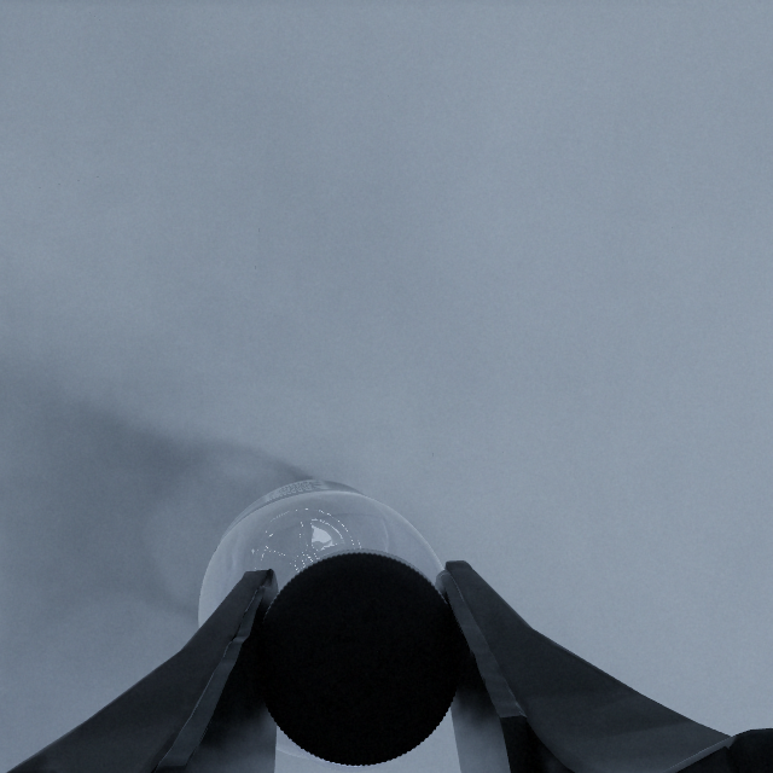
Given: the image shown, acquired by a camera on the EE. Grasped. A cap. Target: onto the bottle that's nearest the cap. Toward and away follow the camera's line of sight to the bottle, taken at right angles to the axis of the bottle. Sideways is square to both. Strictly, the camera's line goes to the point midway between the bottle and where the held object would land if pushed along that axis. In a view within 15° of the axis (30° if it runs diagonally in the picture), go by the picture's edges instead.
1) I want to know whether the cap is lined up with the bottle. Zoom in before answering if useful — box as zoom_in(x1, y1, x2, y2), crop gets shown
zoom_in(170, 333, 610, 773)
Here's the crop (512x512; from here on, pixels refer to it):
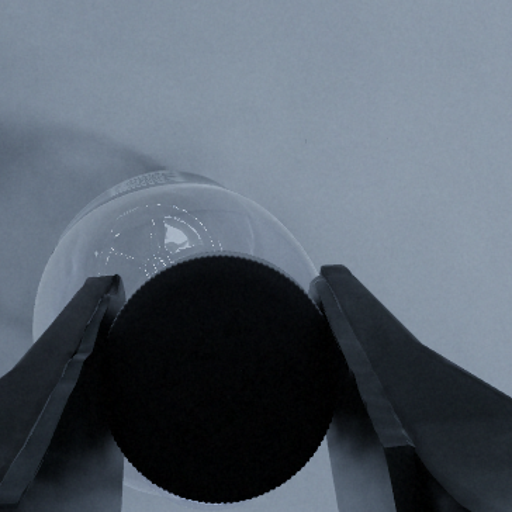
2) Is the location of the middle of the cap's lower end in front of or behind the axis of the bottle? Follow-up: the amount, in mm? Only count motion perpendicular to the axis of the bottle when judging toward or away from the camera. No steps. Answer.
In front, 8.7 mm
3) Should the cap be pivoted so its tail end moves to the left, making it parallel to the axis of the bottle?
No
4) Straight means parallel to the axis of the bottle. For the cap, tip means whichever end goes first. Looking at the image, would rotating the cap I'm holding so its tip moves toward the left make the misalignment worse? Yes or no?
No
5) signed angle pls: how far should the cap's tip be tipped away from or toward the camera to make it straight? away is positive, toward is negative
-9°
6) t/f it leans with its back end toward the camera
true
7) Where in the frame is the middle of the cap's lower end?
[220, 363]
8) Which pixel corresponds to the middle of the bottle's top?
[217, 418]
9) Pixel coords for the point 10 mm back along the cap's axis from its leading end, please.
[219, 373]
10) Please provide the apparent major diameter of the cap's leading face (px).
229 px
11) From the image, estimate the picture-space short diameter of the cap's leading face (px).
220 px
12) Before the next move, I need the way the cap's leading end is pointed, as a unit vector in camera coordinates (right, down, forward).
[-0.02, 0.17, 0.99]
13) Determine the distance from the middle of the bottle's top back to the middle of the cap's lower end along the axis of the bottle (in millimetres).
6.8 mm
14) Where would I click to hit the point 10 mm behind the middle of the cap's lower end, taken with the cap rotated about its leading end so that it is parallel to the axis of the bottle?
[230, 382]
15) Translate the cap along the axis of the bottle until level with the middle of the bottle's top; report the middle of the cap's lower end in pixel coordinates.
[215, 351]
